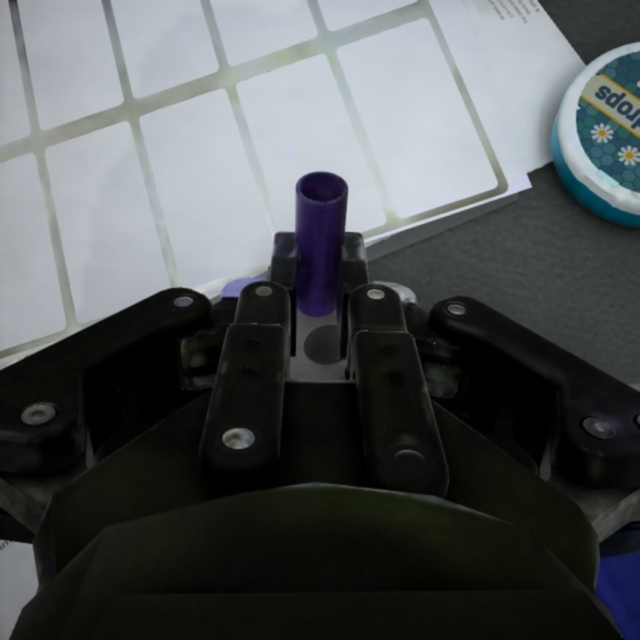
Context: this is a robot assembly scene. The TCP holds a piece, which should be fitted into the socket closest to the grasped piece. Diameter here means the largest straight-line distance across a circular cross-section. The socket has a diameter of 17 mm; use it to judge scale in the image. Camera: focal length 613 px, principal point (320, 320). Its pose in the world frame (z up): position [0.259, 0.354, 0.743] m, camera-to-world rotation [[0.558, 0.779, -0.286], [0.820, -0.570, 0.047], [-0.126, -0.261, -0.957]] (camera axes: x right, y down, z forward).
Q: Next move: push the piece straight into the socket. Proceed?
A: Not yet. Tilt the piece's tail end 10° left, pivoting on its leading end. Move the piece 0.41 cm toward the camera. Then guide it straight in.
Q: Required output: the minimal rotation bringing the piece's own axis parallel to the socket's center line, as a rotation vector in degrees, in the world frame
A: [8, -5, 4]
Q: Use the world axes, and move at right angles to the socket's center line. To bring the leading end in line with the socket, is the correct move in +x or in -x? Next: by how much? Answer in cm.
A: +x, 0.38 cm
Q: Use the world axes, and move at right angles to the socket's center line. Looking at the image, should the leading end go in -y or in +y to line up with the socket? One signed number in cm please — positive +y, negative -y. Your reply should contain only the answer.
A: -0.06
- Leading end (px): (316, 300)
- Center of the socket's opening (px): (328, 344)
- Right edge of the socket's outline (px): (353, 339)
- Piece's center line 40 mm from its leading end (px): (321, 202)
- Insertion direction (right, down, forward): [0.14, 0.64, 0.76]
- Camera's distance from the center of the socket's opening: 20.8 cm
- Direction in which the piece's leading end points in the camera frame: [-0.03, 0.64, 0.76]
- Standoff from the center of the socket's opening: 1.81 cm
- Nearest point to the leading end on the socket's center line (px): (321, 309)
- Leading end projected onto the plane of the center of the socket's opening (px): (324, 335)
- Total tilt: 10°
